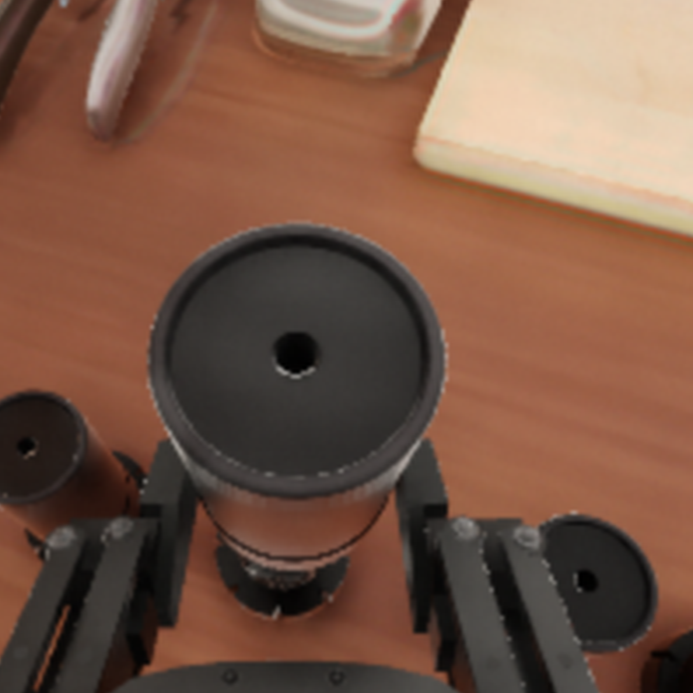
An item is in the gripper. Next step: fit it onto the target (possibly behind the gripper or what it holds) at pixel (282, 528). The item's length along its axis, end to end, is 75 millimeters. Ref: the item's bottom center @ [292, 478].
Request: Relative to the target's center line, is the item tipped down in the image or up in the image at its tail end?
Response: Down
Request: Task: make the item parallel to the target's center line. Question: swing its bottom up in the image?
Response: No
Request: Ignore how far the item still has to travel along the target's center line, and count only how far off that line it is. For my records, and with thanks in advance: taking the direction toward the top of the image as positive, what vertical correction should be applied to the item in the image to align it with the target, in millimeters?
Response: +11 mm
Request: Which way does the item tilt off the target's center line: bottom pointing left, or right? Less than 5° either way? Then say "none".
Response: none
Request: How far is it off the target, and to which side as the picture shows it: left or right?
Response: 3 mm to the right
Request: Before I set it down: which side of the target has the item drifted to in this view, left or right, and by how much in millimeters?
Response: Right, 3 millimeters
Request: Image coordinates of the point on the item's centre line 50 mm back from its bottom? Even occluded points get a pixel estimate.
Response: [294, 410]
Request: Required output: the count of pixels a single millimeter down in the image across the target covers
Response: 2.7
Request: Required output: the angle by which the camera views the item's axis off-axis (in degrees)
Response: 13°
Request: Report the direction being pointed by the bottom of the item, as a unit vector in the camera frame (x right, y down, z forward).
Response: [0.02, 0.33, 0.94]
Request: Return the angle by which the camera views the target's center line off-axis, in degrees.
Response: 14°
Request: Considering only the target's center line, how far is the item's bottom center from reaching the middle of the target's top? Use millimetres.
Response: Can't tell exactly when looking along the axis: probably 81 to 107 mm. A look from the side would help.
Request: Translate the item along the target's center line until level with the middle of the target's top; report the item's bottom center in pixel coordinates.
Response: [291, 557]
